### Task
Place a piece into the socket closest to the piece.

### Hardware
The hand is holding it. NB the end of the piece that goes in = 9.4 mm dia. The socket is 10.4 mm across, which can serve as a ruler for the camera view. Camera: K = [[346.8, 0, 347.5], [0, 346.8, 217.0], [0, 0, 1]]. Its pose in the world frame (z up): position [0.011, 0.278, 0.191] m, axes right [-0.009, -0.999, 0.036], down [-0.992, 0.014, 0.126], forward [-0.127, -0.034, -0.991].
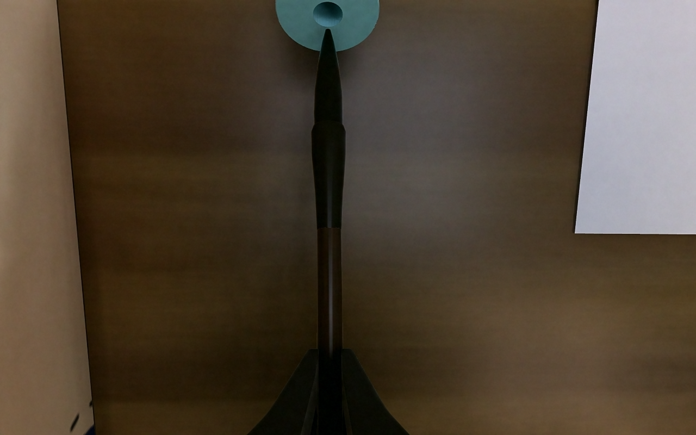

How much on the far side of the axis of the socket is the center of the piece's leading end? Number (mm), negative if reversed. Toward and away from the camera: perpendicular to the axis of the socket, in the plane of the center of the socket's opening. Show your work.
Leading end at (327, 29), socket at (327, 14)
Gap along the axis ≈ 1.8 mm
Pushed straight in, it lands at (327, 25)
Its miss has a component of 10.3 px to the far side
Scale that way ≈ 2.32 px/mm
Offset = 10.3 / 2.32 = 4.4 mm
Answer: 4.4
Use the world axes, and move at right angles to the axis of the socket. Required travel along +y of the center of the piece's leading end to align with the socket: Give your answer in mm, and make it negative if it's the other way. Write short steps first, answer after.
Move right ≈ 0.0 mm, along [-0.01, -1.00, -0.02]
Move to the far side ≈ -4.4 mm, along [-0.40, 0.02, -0.92]
y: 0.0 × -1.0 + -4.4 × 0.02 = -0.1 mm
Answer: -0.1
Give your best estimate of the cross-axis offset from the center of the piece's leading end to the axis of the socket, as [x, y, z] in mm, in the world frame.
[1.8, -0.1, 4.1]
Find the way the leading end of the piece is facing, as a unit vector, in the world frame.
[0.95, 0.00, -0.31]
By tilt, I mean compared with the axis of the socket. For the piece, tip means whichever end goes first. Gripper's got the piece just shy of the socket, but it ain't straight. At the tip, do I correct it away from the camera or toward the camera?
Away
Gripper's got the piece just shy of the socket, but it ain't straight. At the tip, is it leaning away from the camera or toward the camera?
Toward
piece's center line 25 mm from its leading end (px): (328, 92)
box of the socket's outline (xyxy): [312, 1, 342, 26]
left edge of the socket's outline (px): (312, 14)
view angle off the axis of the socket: 44°
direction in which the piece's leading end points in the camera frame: [-0.02, -0.98, 0.19]
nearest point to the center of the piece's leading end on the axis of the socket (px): (327, 19)
